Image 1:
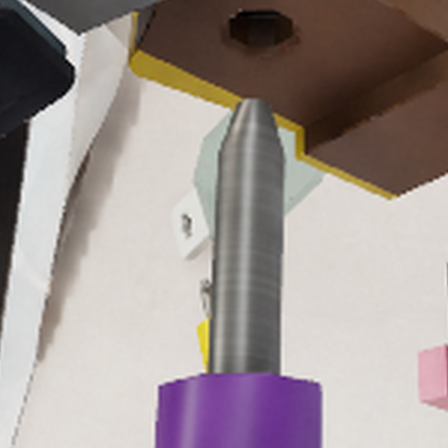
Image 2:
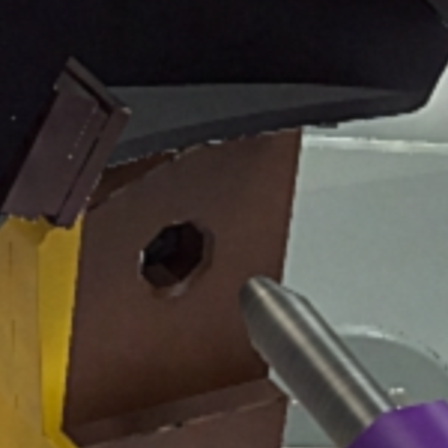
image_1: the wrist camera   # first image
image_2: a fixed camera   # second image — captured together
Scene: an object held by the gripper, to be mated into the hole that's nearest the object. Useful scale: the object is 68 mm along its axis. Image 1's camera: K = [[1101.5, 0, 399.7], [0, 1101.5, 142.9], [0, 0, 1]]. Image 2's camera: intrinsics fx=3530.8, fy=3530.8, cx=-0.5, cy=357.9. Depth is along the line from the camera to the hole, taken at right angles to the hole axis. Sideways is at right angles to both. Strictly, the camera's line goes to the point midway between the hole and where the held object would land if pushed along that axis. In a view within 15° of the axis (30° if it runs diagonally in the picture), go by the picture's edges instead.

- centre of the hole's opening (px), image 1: [260, 33]
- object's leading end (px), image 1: [253, 104]
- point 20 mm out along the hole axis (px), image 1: [257, 190]
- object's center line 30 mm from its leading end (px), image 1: [243, 388]
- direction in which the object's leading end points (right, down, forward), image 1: [-0.02, -0.92, 0.40]
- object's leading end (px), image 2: [253, 289]
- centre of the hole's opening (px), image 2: [176, 258]
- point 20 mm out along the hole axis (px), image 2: [282, 358]
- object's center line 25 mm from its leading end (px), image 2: [374, 436]
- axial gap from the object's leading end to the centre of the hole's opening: 11.2 mm
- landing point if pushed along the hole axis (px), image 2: [194, 235]
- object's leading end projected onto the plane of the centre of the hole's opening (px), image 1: [255, 17]
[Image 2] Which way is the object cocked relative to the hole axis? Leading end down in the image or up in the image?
up
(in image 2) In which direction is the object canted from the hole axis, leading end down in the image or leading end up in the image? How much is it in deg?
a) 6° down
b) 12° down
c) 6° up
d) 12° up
c
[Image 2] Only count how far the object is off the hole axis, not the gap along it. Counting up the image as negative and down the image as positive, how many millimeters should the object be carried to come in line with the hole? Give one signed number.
+3.0 mm
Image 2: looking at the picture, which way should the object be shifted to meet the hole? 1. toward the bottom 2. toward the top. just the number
1
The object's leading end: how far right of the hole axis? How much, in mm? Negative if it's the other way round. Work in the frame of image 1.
-0.6
